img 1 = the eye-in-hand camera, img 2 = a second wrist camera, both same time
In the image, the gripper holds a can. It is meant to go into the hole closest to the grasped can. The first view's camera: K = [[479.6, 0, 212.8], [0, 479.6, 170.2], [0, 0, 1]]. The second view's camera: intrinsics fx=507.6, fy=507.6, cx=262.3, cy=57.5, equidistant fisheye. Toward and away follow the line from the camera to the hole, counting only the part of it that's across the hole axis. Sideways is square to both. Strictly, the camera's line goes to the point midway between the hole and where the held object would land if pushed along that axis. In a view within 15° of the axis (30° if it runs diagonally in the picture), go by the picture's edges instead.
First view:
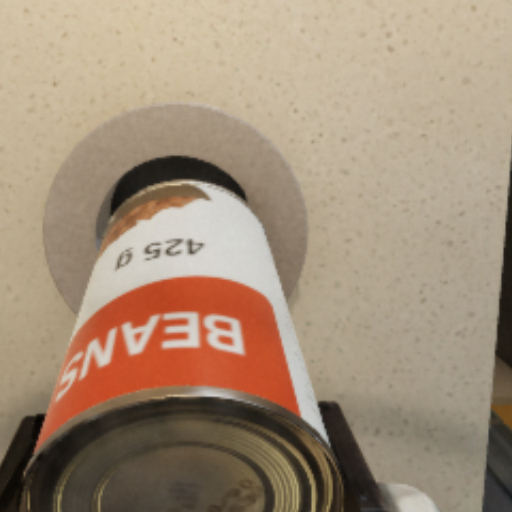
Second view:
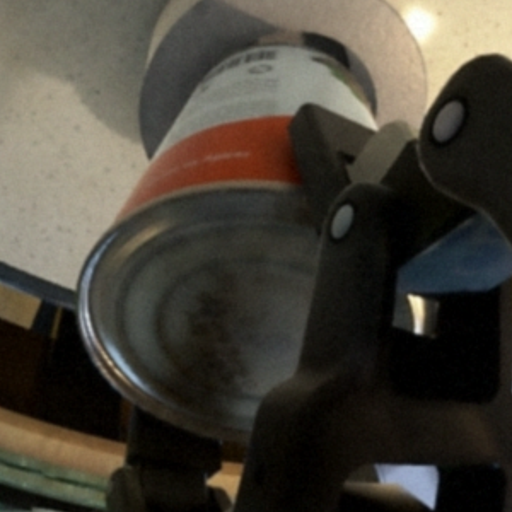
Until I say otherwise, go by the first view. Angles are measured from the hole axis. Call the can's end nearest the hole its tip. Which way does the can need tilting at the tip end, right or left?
Right
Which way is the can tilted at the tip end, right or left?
Left
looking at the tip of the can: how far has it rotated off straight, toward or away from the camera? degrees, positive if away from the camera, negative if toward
-13°
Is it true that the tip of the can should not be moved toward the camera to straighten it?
Yes
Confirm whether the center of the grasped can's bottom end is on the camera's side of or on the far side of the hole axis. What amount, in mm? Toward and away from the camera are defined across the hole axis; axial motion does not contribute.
far side, 5.5 mm
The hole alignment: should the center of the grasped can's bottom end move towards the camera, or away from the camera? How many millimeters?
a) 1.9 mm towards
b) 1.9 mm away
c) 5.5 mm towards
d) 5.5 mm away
c
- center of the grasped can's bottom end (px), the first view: (185, 257)
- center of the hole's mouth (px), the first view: (176, 236)
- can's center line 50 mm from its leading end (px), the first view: (185, 334)
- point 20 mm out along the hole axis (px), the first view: (175, 249)
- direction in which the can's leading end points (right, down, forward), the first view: [-0.05, -0.37, 0.93]
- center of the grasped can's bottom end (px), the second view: (278, 136)
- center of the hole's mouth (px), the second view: (290, 119)
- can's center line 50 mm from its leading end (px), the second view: (272, 199)
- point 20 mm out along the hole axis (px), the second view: (300, 142)
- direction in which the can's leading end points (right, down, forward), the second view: [0.06, -0.24, 0.97]
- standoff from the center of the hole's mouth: 12.5 mm
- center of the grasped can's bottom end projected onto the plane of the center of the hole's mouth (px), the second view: (273, 121)
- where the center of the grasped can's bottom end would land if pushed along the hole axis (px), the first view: (186, 248)
